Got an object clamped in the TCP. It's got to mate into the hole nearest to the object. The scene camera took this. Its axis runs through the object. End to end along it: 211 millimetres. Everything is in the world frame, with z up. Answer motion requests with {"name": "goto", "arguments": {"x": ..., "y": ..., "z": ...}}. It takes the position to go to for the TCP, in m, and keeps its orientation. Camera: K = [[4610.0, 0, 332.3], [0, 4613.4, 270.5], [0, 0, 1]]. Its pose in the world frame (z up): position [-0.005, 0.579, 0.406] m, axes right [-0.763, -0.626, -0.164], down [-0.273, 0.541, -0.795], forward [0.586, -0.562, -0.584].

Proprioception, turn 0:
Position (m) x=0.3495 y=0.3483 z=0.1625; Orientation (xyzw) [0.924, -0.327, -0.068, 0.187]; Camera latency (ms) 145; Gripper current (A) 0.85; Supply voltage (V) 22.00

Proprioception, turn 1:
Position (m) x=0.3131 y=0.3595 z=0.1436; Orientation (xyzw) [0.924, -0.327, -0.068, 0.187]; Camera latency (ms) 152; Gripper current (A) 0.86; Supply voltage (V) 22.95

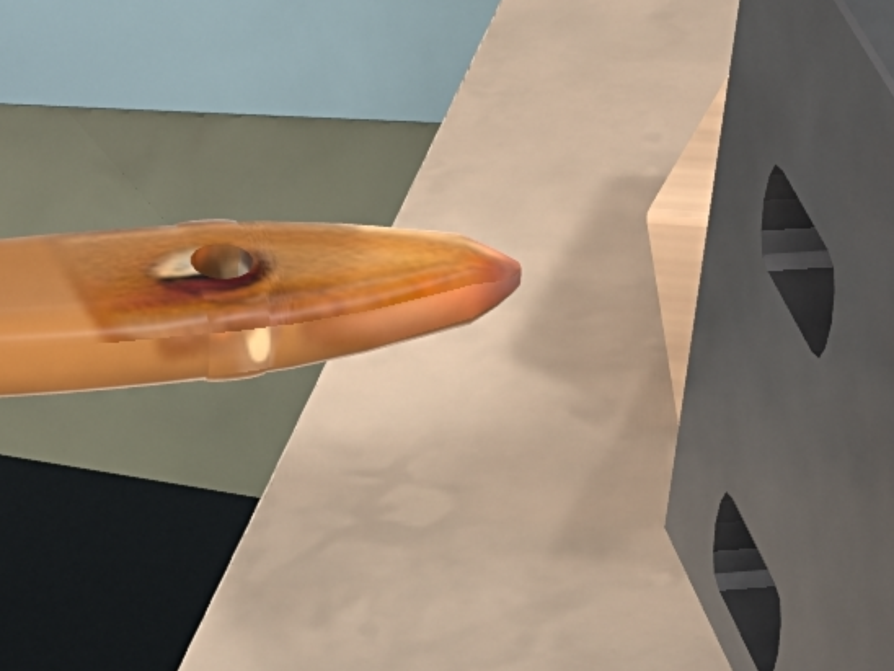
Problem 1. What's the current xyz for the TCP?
x=0.3131 y=0.3595 z=0.1436
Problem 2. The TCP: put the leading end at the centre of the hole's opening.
{"name": "goto", "arguments": {"x": 0.2975, "y": 0.3328, "z": 0.1326}}
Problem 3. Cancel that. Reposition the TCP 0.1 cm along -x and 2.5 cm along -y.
{"name": "goto", "arguments": {"x": 0.3121, "y": 0.3345, "z": 0.1436}}
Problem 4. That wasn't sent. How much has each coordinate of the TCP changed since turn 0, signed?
x=-0.0364 y=0.0112 z=-0.0189
